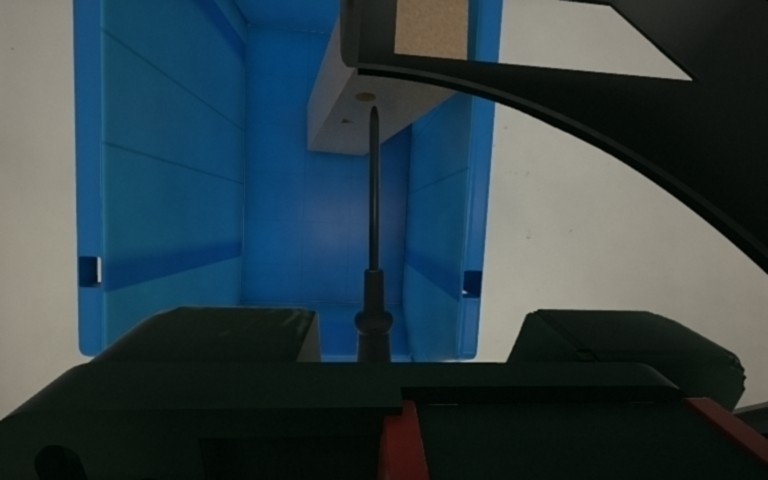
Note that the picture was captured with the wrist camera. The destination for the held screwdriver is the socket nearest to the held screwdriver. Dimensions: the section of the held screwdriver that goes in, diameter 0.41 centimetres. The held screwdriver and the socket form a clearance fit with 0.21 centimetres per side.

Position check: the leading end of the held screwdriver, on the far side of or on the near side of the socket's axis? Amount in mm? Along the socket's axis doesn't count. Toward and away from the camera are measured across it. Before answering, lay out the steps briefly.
Leading end at [374, 106], socket at [365, 97]
Gap along the axis ≈ 3.9 mm
Pushed straight in, it lands at [374, 95]
Its miss has a component of 1.8 px to the near side
Scale that way ≈ 1.11 px/mm
Offset = 1.8 / 1.11 = 1.6 mm
Final answer: near side, 1.6 mm
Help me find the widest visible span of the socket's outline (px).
21 px
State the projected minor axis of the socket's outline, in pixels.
9 px
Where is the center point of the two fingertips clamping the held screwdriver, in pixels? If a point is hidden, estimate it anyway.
[374, 392]
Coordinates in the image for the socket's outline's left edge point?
[354, 96]
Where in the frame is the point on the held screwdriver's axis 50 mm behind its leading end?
[374, 234]
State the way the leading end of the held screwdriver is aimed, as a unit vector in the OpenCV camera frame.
[0.00, -1.00, -0.08]
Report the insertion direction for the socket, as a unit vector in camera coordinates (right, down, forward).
[0.01, -1.00, -0.07]
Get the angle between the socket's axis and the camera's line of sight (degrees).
67°
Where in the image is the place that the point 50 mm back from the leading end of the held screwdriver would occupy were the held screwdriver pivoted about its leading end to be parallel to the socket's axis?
[373, 234]
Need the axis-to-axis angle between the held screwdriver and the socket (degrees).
1°
